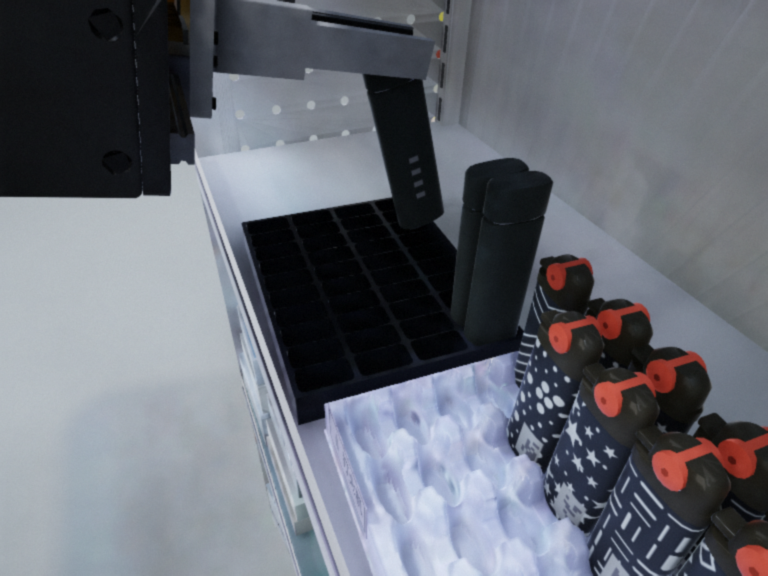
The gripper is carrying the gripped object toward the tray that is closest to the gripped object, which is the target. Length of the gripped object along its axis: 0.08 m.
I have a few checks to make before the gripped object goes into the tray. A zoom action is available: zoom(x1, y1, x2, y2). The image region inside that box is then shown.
zoom(240, 10, 600, 370)
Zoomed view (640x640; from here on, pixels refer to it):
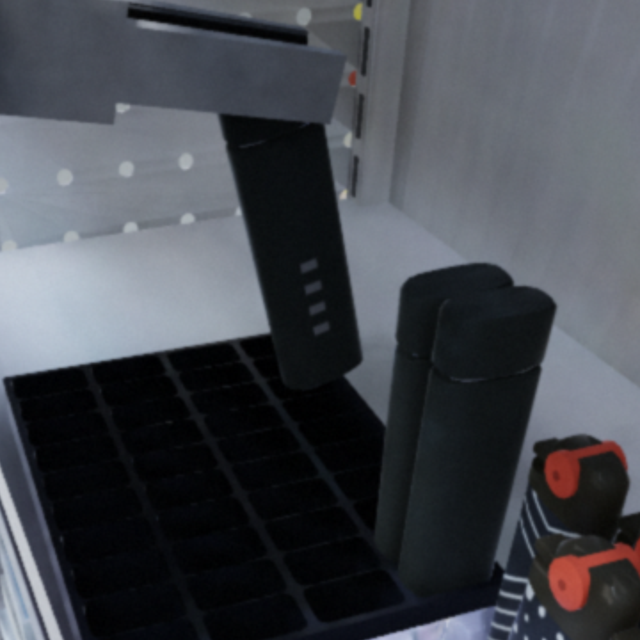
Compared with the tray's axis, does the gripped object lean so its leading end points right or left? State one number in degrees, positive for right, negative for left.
12
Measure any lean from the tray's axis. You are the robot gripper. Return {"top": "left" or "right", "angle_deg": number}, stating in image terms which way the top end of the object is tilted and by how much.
{"top": "left", "angle_deg": 12}
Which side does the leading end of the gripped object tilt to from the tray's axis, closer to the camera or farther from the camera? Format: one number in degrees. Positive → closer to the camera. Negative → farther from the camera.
-7
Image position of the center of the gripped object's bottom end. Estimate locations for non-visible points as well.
(323, 371)
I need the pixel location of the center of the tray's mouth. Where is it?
(330, 417)
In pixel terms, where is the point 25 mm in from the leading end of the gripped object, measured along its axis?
(306, 291)
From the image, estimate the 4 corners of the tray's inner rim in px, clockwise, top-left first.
(236, 341), (300, 330), (450, 515), (370, 534)
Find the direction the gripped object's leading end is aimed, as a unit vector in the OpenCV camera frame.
[0.21, 0.69, 0.69]
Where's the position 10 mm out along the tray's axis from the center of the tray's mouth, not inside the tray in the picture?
(333, 386)
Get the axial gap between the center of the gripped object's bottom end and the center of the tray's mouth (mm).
15
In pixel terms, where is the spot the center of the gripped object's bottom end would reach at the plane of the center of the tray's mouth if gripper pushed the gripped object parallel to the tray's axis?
(319, 419)
